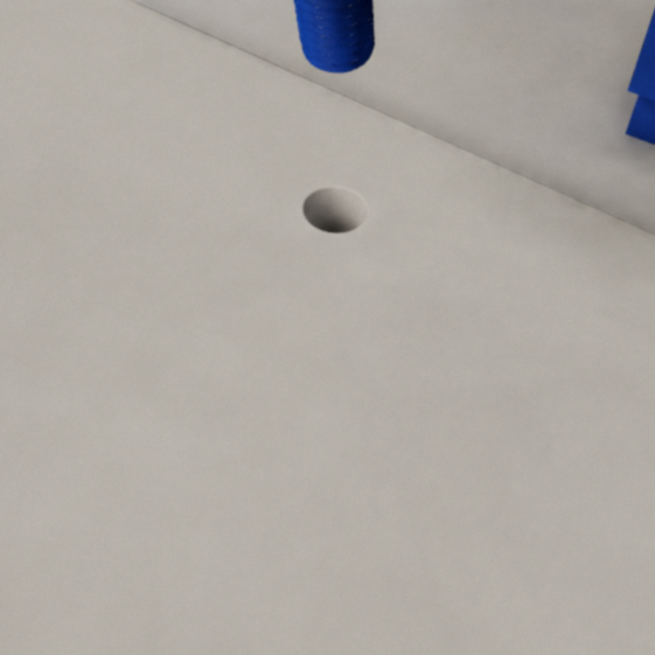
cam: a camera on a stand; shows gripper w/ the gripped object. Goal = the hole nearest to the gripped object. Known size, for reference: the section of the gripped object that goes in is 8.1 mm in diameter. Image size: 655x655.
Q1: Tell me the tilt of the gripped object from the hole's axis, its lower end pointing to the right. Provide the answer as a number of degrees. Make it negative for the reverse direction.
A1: 4

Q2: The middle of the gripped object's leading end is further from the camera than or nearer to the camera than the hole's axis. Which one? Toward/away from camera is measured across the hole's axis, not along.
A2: Nearer

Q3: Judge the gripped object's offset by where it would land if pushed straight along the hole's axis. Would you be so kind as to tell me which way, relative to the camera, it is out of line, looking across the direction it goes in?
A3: Toward the camera

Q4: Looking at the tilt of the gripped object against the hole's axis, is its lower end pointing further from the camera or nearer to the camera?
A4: Further

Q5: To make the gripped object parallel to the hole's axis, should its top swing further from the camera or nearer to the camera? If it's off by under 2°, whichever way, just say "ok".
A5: Further

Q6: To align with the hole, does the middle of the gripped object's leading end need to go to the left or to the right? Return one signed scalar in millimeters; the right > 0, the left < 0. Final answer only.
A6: -0.6

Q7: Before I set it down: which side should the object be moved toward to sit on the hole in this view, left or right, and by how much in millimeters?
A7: Left, 0.6 millimeters

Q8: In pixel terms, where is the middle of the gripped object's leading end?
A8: (337, 43)

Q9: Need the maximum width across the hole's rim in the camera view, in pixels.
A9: 63

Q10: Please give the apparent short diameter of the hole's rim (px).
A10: 45

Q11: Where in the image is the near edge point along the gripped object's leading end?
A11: (338, 74)

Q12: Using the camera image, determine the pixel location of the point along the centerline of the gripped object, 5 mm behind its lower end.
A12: (334, 8)

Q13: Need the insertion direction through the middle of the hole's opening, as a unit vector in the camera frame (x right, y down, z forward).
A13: [-0.16, 0.49, 0.86]

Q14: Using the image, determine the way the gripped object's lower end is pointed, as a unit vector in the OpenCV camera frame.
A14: [-0.12, 0.27, 0.95]

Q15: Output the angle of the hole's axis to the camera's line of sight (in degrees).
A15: 45

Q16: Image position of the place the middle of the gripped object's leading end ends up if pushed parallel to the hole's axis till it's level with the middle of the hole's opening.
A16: (340, 239)

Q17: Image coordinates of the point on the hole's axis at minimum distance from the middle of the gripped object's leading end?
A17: (331, 10)
